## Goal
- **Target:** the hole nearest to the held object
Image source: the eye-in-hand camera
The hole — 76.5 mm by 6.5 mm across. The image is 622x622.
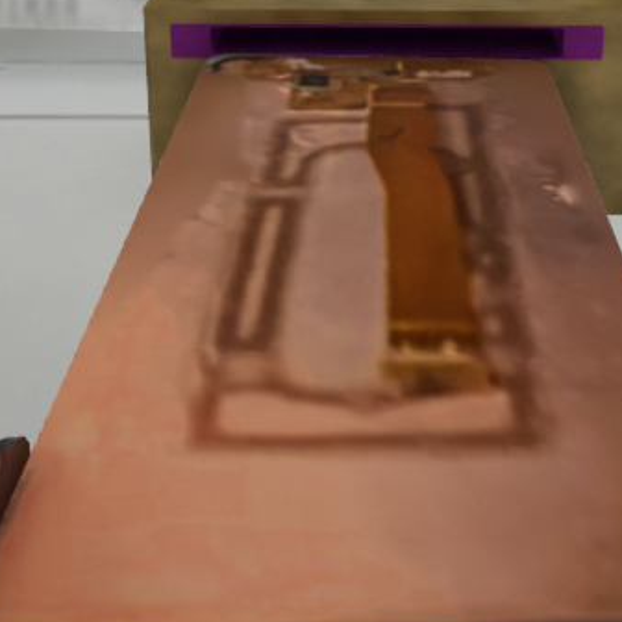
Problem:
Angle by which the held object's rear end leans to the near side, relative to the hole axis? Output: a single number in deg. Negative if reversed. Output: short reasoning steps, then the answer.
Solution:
Leading end at [376, 62]
50 mm back along its center line: [375, 168]
If it were straight, that would be at [372, 166]
The difference has a component of 1.4 px to the far side
At about 5.35 px/mm, that's 1.4 / 5.35 = 0.3 mm
Its rear end leans asin(0.3 / 50) = 0° that way
Final answer: 0
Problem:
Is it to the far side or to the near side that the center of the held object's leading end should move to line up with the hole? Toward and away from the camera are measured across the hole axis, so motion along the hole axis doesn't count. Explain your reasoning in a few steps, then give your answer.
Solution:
Leading end at [376, 62], hole at [387, 41]
Gap along the axis ≈ 0.9 mm
Pushed straight in, it lands at [376, 60]
Its miss has a component of 19.2 px to the far side
Scale that way ≈ 4.35 px/mm
Offset = 19.2 / 4.35 = 4.4 mm
Final answer: Near side
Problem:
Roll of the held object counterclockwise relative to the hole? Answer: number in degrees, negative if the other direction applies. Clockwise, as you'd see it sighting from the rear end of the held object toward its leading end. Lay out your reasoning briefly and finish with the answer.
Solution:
Across its leading end, its midline runs from [217, 59] to [534, 65]
Matched to the hole, that would run from [217, 61] to [534, 62]
So it's rolled about 1° clockwise
Final answer: -1
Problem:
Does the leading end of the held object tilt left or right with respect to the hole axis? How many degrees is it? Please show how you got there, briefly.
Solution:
Leading end at [376, 62]
50 mm back along its center line: [375, 168]
If it were straight, that would be at [372, 166]
The difference has a component of 2.2 px right
At about 5.82 px/mm, that's 2.2 / 5.82 = 0.4 mm
Its rear end leans asin(0.4 / 50) = 0° that way
Final answer: 0 degrees
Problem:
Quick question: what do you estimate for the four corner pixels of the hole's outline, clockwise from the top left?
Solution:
[210, 26], [564, 28], [562, 56], [211, 55]
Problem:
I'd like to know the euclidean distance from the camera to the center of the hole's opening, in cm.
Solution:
23.5 cm
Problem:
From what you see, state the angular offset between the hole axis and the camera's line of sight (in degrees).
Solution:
20 degrees
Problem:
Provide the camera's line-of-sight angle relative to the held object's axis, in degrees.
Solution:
21 degrees
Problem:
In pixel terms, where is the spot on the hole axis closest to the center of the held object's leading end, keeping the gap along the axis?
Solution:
[387, 43]
